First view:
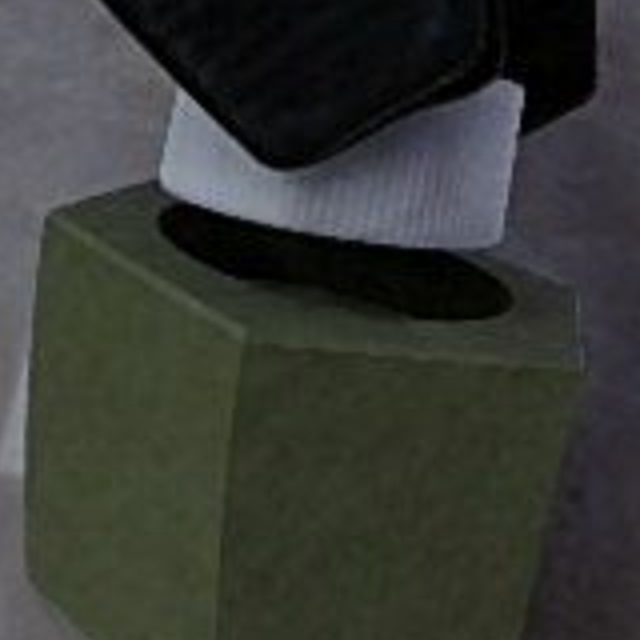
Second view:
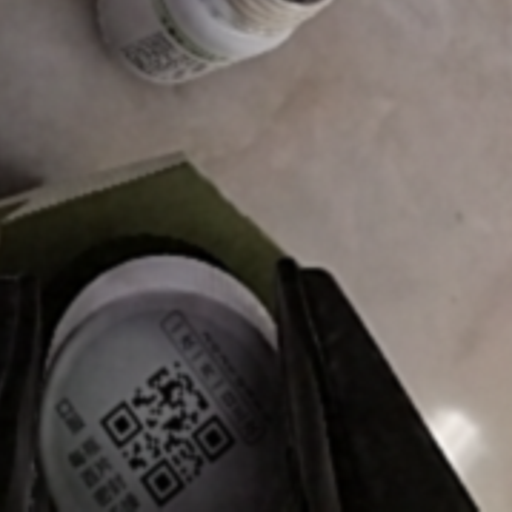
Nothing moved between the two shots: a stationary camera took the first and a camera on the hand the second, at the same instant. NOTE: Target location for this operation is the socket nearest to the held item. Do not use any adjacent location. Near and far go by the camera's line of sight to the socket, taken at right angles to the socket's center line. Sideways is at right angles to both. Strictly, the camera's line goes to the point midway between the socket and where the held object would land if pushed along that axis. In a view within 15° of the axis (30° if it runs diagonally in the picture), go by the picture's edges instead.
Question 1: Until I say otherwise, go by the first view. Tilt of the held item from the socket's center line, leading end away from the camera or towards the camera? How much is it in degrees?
Towards, 3°
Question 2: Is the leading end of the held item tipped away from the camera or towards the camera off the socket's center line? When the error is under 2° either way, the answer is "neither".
Towards
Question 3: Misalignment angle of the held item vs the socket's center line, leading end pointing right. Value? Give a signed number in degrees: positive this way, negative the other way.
4
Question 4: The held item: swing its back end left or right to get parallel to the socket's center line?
Right
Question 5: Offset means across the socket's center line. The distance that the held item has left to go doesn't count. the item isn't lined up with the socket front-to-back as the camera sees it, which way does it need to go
back, away from the camera
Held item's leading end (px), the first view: (330, 208)
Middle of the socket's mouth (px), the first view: (337, 254)
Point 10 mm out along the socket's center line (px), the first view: (368, 124)
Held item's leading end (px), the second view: (167, 386)
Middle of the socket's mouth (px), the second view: (146, 374)
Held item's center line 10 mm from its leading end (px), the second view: (167, 425)
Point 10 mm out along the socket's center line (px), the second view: (145, 401)
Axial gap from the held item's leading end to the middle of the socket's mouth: 4 mm
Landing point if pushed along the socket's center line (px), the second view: (167, 377)
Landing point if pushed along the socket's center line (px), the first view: (319, 255)
